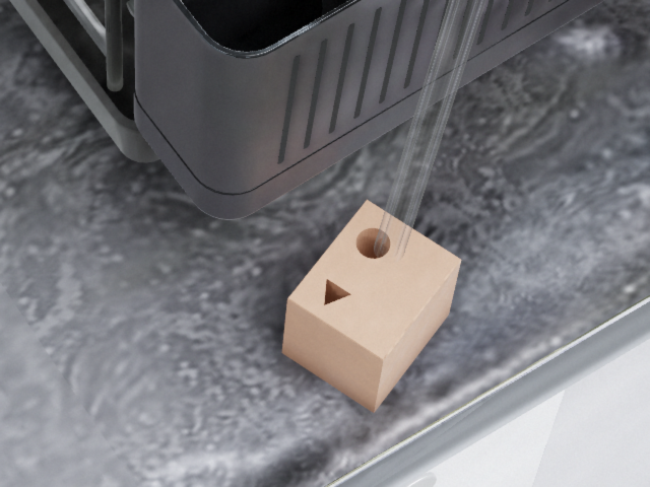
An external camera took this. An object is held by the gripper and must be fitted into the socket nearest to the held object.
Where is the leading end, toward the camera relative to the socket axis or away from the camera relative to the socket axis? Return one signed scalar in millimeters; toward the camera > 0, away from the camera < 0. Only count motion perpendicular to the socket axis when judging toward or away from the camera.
3.1
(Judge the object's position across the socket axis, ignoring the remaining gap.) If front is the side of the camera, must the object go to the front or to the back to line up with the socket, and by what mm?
To the back, 3.1 mm.
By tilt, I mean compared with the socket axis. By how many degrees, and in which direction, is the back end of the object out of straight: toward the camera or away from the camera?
6°, away from the camera
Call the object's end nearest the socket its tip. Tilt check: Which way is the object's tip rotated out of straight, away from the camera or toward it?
The tip is rotated 6° toward the camera.
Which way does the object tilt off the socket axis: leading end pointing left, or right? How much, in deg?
left, 4°
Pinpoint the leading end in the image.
[389, 250]
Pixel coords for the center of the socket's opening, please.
[373, 243]
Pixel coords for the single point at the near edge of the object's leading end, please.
[387, 262]
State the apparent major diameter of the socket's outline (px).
35 px
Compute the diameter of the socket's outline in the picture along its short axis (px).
30 px
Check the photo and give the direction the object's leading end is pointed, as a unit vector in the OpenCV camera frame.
[-0.15, 0.54, 0.83]
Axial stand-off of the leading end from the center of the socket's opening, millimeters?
2.9 mm
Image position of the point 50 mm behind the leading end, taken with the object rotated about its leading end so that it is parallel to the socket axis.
[401, 175]
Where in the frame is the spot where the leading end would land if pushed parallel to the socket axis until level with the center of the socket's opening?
[388, 254]
